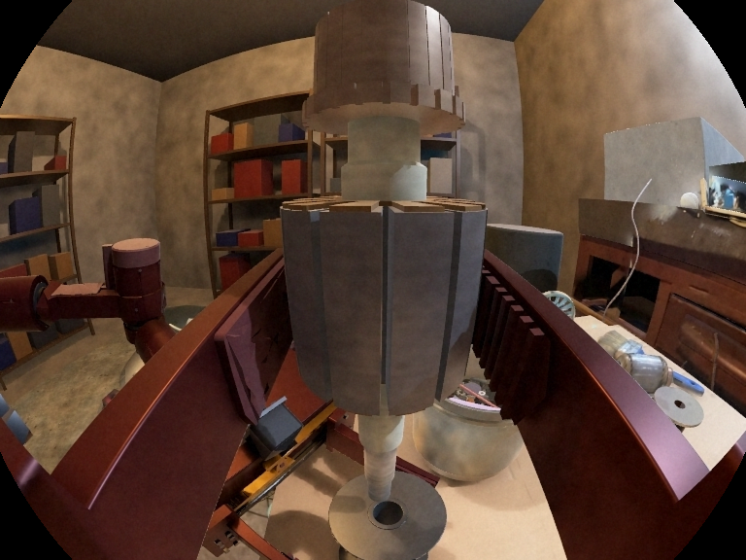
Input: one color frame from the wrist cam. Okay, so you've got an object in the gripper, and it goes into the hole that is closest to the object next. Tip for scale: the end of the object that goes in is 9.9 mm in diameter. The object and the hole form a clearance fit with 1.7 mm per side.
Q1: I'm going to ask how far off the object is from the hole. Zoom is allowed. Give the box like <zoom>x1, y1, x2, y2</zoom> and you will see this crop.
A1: <zoom>340, 450, 450, 560</zoom>
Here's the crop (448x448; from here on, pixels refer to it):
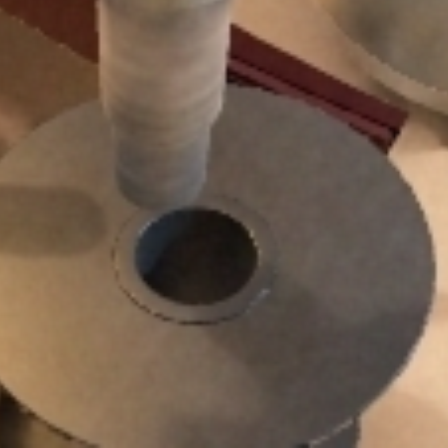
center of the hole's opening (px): (196, 255)
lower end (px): (160, 177)
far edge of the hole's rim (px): (198, 208)
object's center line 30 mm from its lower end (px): (164, 37)
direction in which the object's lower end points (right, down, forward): [0.00, 0.94, 0.33]
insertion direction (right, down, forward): [0.00, 0.96, 0.27]
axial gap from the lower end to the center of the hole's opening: 11 mm
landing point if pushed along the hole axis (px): (158, 221)
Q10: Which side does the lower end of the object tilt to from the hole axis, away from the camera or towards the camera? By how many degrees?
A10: away, 4 deg
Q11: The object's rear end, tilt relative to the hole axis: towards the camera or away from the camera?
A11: towards
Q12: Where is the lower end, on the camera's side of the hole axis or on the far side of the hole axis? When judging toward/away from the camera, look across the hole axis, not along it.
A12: far side
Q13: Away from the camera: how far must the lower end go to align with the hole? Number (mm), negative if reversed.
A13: -5
